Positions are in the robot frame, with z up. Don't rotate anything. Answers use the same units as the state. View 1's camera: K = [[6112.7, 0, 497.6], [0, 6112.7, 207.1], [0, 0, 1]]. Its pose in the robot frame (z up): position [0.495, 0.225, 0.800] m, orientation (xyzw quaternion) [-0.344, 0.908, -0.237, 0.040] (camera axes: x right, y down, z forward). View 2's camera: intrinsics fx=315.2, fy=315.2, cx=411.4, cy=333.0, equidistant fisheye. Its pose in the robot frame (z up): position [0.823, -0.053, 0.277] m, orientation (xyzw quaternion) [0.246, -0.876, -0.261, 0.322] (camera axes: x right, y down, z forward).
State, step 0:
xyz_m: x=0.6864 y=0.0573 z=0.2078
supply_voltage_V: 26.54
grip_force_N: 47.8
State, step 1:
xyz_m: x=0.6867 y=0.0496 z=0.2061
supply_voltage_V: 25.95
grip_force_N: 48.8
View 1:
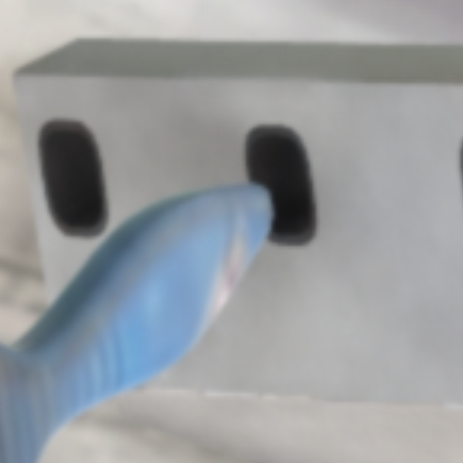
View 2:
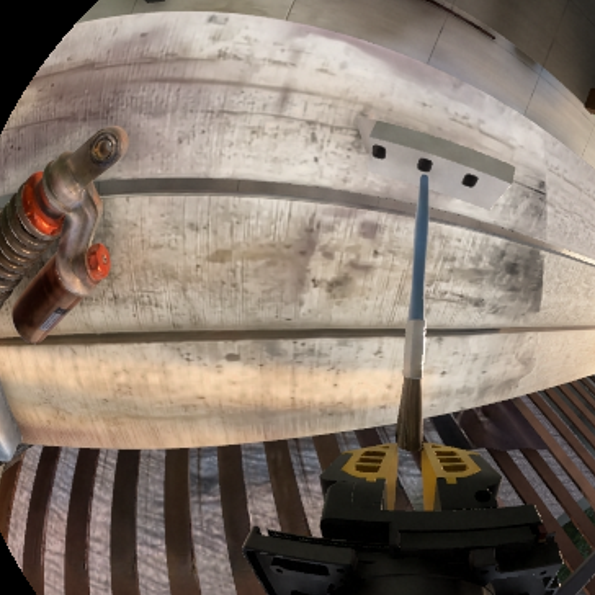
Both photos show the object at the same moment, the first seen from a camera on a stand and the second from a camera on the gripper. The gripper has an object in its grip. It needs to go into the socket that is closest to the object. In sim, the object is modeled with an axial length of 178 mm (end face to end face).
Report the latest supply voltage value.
25.95 V
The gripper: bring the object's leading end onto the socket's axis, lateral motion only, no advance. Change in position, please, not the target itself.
x=0.0012 y=0.0008 z=-0.0013
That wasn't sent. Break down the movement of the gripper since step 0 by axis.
x=0.0003 y=-0.0077 z=-0.0017
